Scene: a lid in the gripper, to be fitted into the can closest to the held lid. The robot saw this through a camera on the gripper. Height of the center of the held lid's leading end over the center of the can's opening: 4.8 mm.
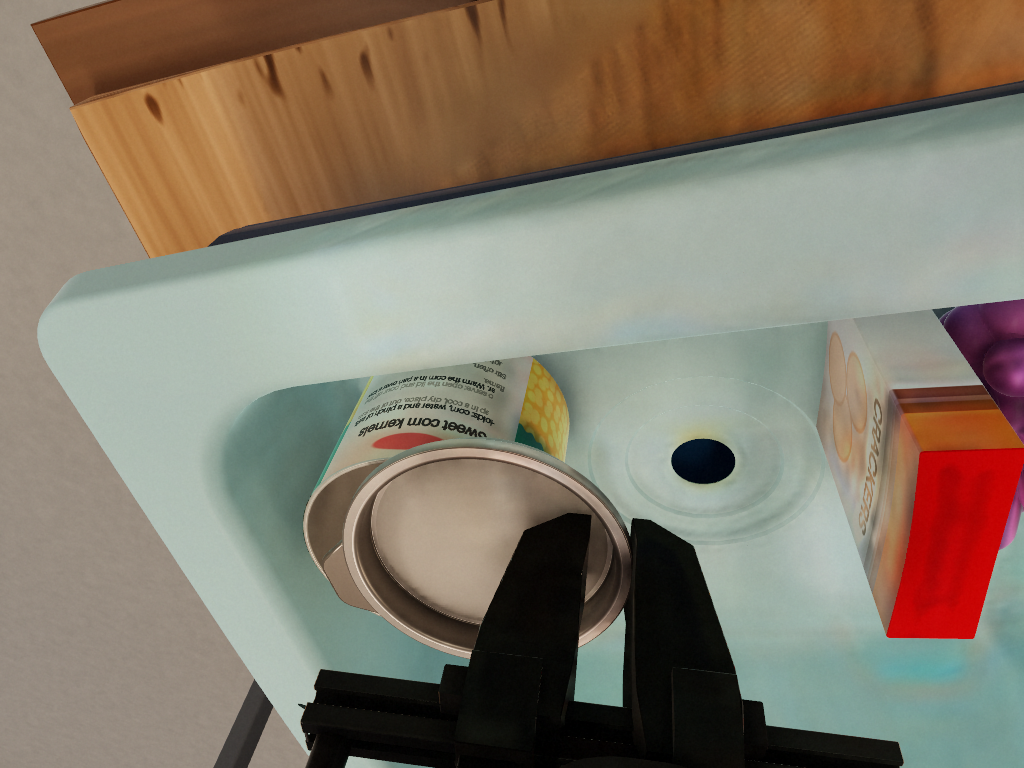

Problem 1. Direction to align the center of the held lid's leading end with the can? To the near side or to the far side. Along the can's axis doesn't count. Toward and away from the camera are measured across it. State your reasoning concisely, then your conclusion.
Leading end at [491, 536], can at [424, 553]
Gap along the axis ≈ 4.8 mm
Pushed straight in, it lands at [494, 521]
Its miss has a component of 49.5 px to the near side
Scale that way ≈ 2.9 px/mm
Offset = 49.5 / 2.9 = 17.1 mm
=> far side
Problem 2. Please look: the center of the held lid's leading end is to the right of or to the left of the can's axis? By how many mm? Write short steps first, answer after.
Leading end at [491, 536], can at [424, 553]
Gap along the axis ≈ 4.8 mm
Pushed straight in, it lands at [494, 521]
Its miss has a component of 59.3 px right
Scale that way ≈ 4.31 px/mm
Offset = 59.3 / 4.31 = 13.8 mm
=> right, 13.8 mm
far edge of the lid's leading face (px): [466, 617]
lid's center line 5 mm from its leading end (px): [487, 552]
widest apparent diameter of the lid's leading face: 248 px
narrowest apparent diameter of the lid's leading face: 182 px
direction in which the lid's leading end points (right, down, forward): [0.13, -0.52, 0.84]
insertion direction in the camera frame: [0.15, -0.58, 0.80]
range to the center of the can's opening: 19.2 cm
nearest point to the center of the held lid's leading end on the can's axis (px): [419, 568]
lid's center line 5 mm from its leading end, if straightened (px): [487, 553]
